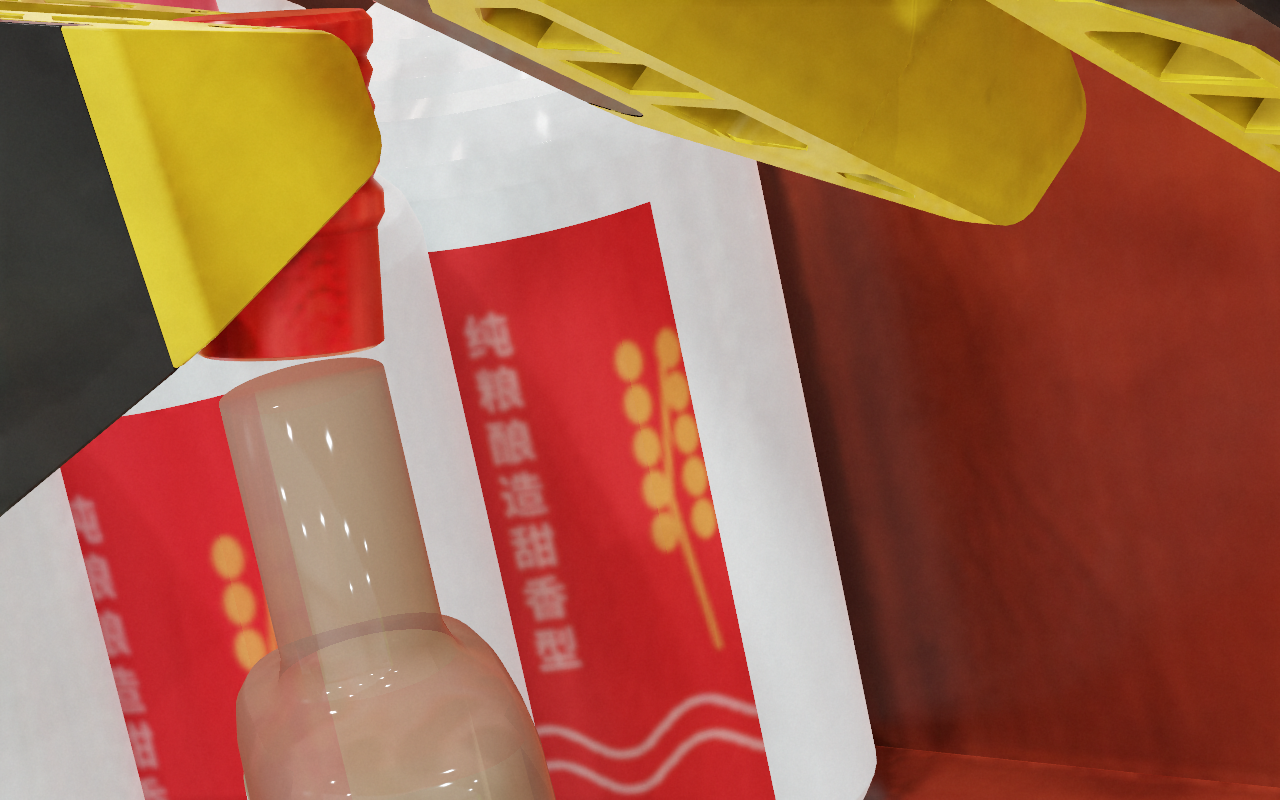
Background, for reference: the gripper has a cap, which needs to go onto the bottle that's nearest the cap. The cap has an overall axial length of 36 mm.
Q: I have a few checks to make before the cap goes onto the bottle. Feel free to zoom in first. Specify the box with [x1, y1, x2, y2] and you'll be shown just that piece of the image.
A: [20, 0, 710, 690]
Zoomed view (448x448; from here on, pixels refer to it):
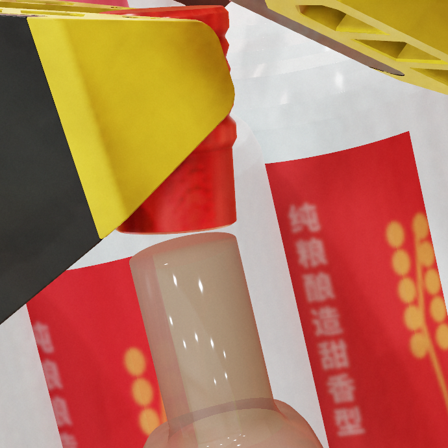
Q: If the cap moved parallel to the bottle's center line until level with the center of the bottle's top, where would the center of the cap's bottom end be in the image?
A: (180, 247)
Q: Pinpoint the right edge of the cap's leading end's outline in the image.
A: (237, 223)
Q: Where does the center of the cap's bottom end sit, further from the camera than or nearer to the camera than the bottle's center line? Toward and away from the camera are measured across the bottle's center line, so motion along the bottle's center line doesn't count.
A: Further
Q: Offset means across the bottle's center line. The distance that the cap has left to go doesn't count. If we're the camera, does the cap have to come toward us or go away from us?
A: toward us
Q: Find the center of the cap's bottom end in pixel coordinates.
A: (175, 227)
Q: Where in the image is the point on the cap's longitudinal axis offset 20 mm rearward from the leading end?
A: (167, 108)
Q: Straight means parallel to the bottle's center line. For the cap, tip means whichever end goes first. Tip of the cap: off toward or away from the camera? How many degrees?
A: Toward, 8°
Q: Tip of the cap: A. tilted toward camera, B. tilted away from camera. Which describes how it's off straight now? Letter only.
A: A
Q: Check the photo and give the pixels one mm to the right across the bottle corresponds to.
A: 6.0
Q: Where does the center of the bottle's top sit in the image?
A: (182, 250)
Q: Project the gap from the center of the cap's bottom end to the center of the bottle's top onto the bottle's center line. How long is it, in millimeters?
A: 4 mm
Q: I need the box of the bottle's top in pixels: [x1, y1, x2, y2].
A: [129, 231, 236, 269]
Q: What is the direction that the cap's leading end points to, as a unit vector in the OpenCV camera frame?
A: [0.05, 0.99, 0.13]
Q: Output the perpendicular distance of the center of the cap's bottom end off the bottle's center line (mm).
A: 2 mm
